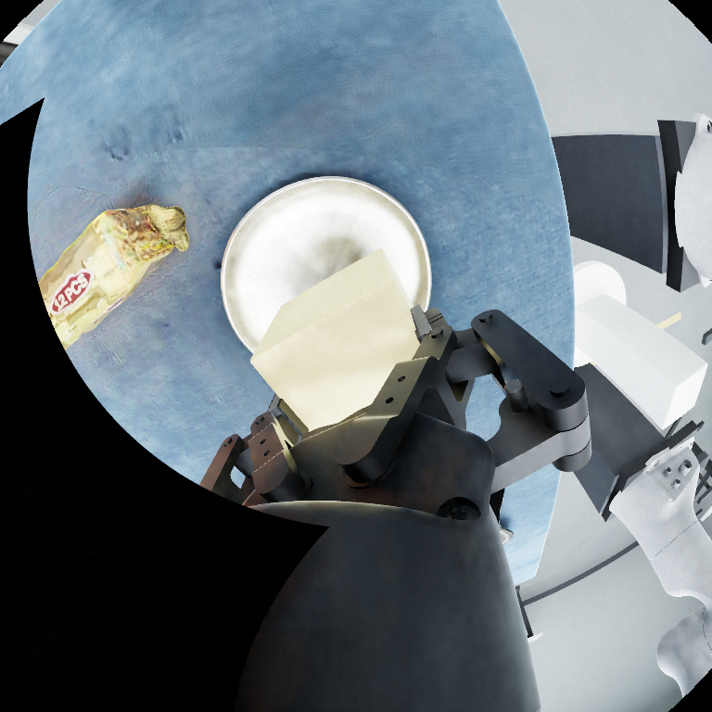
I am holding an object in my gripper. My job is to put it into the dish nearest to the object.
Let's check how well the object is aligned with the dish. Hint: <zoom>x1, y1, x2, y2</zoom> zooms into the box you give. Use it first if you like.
<zoom>80, 60, 460, 440</zoom>
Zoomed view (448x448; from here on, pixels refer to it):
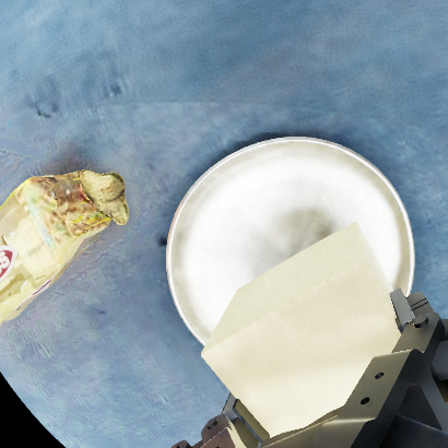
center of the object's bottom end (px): (328, 309)
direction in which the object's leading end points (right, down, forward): [0.01, -0.49, 0.87]
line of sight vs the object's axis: 24 deg
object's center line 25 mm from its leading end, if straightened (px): (332, 331)
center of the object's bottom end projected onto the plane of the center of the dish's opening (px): (327, 305)

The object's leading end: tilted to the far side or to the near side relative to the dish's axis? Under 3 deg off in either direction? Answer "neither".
neither

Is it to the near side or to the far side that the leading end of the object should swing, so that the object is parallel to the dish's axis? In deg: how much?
1 deg to the near side

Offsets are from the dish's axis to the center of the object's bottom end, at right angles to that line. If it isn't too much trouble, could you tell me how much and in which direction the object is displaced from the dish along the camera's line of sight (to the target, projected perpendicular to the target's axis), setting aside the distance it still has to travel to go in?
22.4 mm away from the camera

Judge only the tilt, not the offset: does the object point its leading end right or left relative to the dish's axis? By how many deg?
5 deg right

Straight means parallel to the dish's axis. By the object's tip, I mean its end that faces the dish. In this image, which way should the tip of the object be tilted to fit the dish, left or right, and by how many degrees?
Left, 5 degrees
